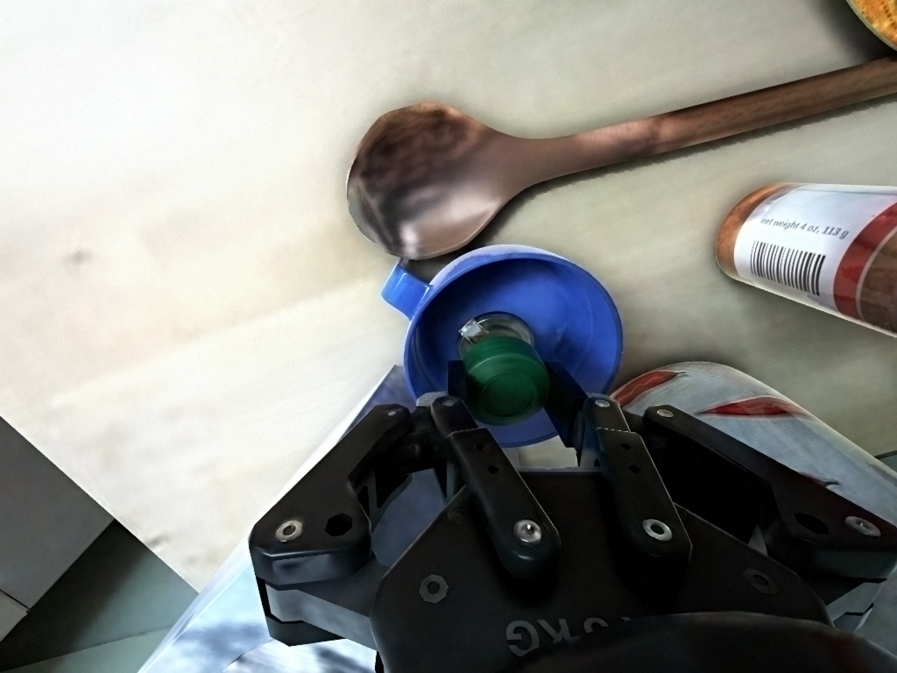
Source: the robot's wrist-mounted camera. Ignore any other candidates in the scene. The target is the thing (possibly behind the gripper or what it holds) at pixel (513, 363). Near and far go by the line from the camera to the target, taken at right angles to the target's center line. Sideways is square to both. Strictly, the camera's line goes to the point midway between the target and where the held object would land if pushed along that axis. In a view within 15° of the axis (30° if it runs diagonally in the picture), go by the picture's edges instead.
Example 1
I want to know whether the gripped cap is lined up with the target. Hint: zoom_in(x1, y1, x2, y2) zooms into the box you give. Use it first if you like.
zoom_in(210, 120, 650, 560)
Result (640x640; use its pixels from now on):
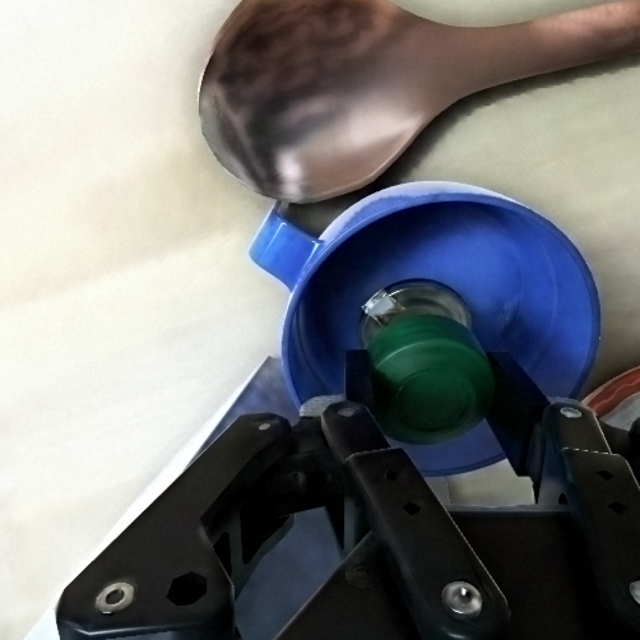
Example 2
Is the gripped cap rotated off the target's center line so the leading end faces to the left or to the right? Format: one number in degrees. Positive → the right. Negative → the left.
2
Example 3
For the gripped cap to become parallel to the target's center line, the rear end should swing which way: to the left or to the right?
Right
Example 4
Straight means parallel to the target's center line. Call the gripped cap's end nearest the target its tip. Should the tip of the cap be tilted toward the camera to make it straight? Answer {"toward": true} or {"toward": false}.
{"toward": false}
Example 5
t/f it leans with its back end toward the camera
false
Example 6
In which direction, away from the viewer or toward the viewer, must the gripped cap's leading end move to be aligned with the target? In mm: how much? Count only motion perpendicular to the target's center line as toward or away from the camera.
Toward, 0.1 mm
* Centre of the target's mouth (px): [441, 354]
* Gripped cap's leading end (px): [421, 366]
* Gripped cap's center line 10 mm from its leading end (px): [426, 384]
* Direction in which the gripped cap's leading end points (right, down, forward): [-0.03, -0.49, 0.87]
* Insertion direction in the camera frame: [-0.04, -0.42, 0.91]
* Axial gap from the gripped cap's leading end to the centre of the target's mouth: 2.8 mm
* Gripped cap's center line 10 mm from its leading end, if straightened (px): [427, 382]
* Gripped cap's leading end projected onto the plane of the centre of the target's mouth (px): [420, 362]
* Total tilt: 5°
